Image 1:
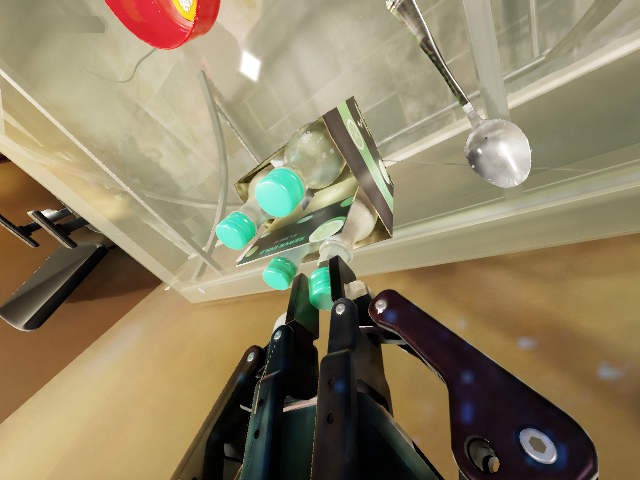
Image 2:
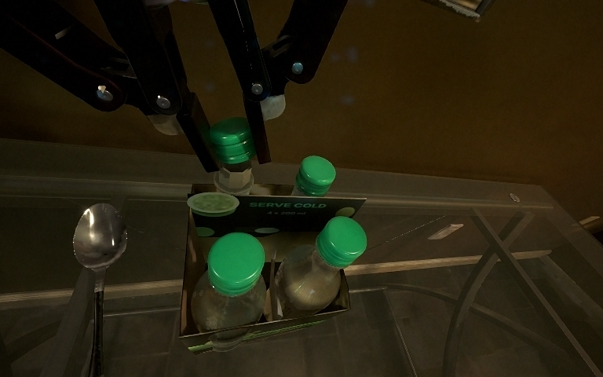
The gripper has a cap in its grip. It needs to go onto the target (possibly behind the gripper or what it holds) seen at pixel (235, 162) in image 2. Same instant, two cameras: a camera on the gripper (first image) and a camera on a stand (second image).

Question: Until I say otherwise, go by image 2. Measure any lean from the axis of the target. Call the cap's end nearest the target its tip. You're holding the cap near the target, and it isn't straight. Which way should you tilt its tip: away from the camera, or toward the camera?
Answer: away
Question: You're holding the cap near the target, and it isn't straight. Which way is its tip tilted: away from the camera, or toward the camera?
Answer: toward
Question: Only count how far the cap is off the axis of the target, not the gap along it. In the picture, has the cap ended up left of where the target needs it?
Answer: No
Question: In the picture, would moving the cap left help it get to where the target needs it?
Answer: Yes
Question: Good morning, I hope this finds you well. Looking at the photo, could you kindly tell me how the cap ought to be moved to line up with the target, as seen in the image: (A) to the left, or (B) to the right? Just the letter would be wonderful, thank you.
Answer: A
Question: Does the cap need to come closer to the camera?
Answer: Yes.
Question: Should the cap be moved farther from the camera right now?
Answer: No
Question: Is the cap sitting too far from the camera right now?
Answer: Yes
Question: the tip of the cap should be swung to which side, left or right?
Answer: left
